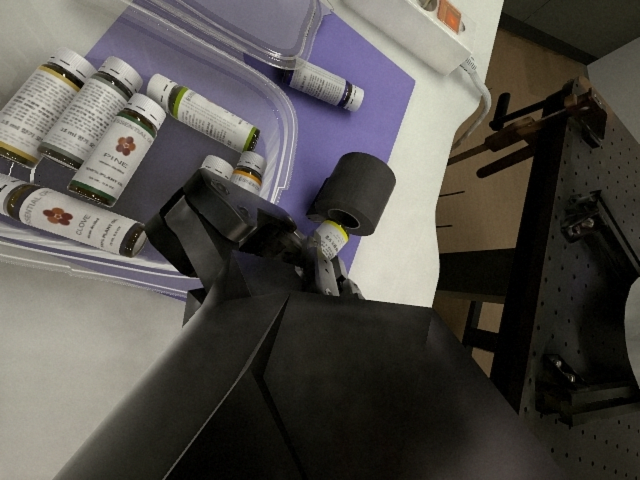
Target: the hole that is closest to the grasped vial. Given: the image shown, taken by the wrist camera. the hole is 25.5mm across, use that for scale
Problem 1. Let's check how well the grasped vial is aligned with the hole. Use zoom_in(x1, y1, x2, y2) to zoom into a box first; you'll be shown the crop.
zoom_in(280, 170, 380, 270)
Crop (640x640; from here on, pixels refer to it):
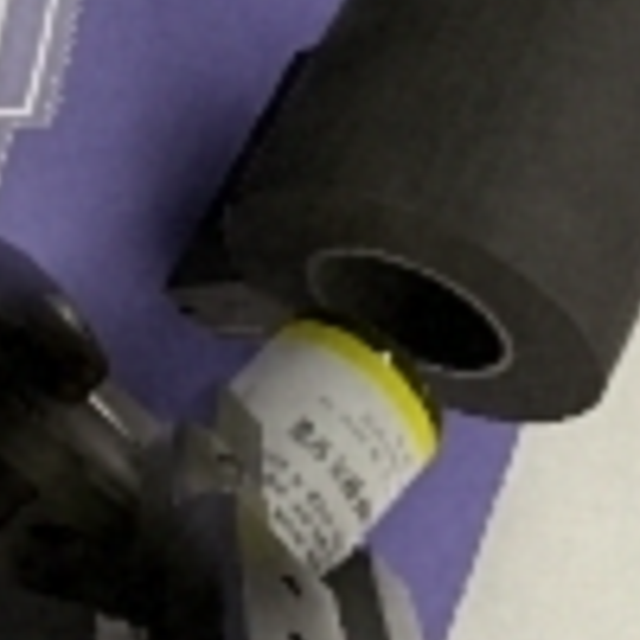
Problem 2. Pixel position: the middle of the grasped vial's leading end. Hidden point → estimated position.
(370, 377)
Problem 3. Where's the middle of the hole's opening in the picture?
(407, 314)
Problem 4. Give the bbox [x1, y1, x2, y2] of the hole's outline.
[314, 253, 503, 371]
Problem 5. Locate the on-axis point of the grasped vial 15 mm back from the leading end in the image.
(296, 459)
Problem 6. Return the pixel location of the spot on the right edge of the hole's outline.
(500, 361)
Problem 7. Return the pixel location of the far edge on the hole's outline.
(389, 349)
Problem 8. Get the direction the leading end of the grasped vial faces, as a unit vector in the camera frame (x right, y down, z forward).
[0.62, -0.67, 0.40]
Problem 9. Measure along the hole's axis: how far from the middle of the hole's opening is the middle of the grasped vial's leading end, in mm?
8 mm
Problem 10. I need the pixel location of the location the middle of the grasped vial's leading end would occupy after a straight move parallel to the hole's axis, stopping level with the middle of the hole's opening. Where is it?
(398, 323)
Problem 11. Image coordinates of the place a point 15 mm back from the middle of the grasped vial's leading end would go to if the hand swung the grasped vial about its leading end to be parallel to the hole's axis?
(318, 481)
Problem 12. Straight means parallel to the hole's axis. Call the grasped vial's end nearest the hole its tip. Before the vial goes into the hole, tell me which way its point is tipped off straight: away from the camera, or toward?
Away
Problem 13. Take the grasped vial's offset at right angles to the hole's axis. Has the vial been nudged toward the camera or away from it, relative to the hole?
Away from it
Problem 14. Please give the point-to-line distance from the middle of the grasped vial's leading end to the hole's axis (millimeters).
4 mm
